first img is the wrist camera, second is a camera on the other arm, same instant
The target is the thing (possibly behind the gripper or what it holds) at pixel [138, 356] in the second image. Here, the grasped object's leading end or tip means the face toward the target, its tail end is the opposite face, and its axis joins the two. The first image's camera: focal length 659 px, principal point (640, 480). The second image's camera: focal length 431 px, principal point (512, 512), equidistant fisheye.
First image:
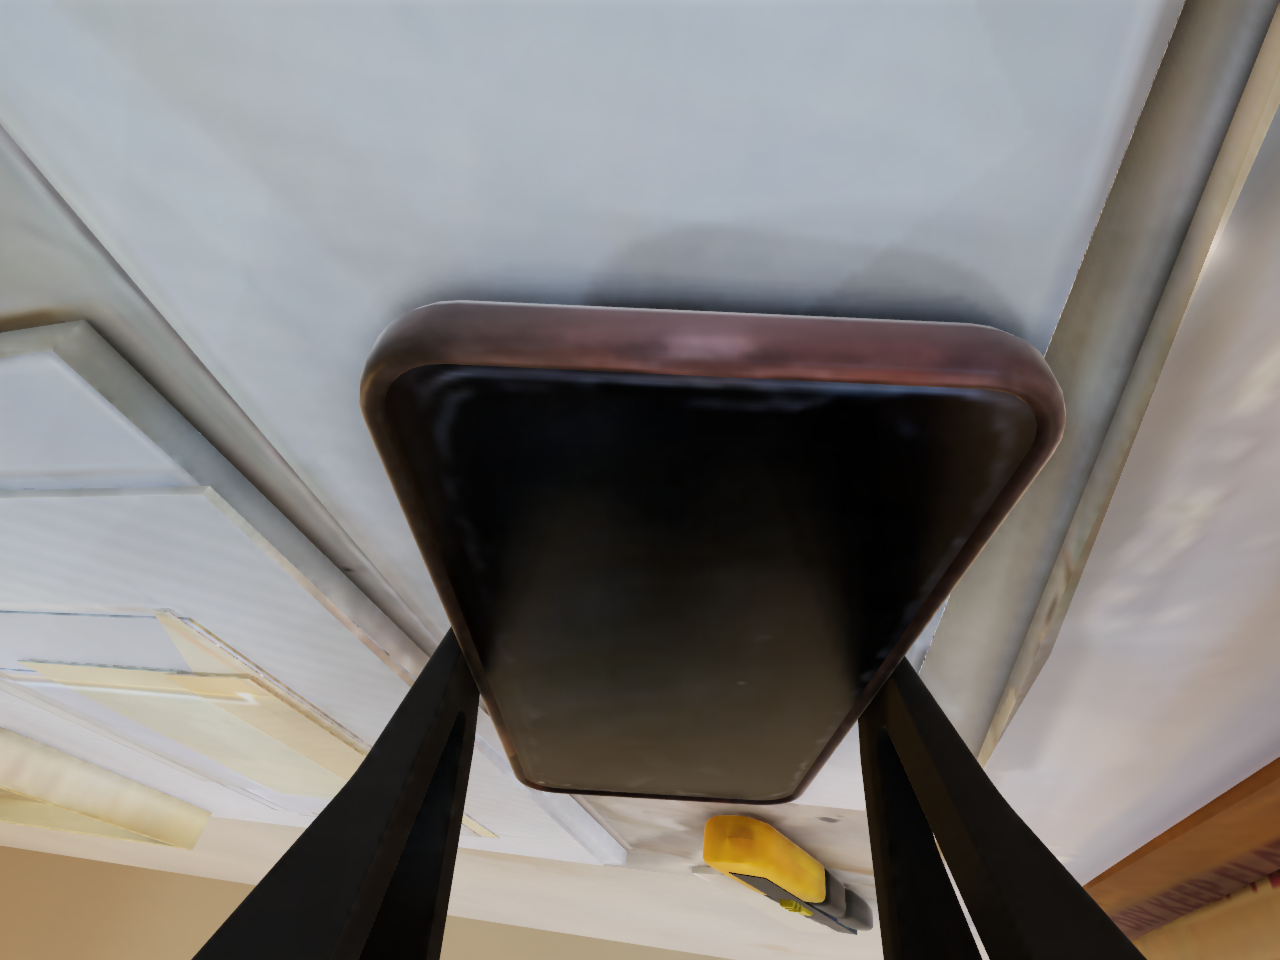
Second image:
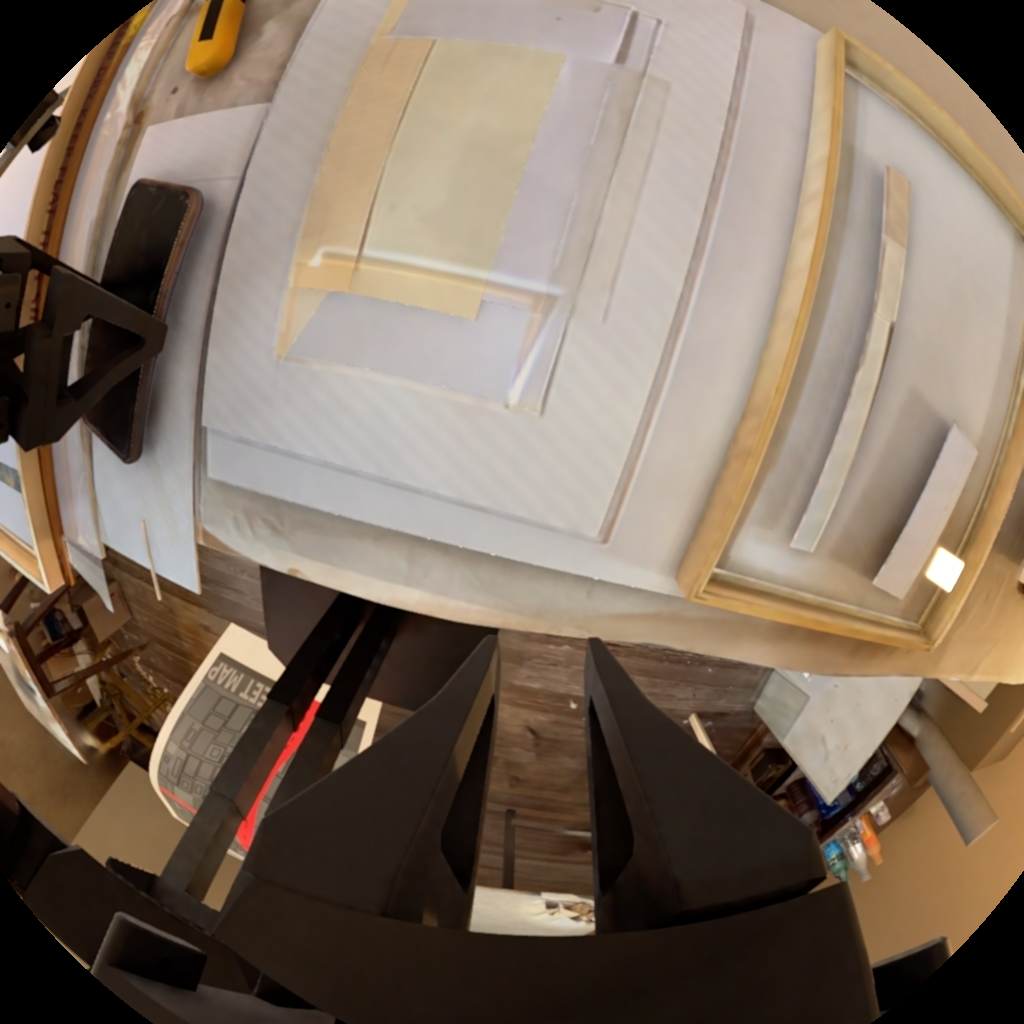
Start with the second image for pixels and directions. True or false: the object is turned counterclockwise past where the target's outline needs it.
False

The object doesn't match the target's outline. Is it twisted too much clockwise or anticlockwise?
clockwise

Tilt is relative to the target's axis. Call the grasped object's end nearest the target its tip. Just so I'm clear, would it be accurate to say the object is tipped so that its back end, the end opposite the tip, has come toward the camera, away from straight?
No

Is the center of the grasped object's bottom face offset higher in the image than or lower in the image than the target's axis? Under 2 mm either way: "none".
Higher

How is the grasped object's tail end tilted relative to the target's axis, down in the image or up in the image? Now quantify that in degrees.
Up, 1°

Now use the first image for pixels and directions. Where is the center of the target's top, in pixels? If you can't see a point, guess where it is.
(635, 554)

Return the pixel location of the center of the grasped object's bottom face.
(673, 640)

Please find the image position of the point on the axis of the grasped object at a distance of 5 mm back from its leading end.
(672, 665)

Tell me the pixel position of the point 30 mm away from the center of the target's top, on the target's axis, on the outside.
(603, 730)

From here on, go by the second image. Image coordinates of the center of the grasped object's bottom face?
(131, 318)

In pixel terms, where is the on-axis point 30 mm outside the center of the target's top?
(97, 363)

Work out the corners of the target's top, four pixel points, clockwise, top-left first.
(143, 126), (273, 101), (200, 599), (101, 542)

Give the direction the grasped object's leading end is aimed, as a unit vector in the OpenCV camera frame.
[0.15, -0.33, 0.93]

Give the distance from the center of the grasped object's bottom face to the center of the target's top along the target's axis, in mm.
4.9 mm

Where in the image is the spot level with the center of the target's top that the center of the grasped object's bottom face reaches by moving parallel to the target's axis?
(138, 318)

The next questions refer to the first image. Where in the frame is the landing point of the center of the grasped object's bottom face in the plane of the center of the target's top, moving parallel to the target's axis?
(675, 617)

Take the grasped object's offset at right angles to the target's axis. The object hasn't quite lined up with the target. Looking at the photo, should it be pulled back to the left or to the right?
It should be pulled back to the left.
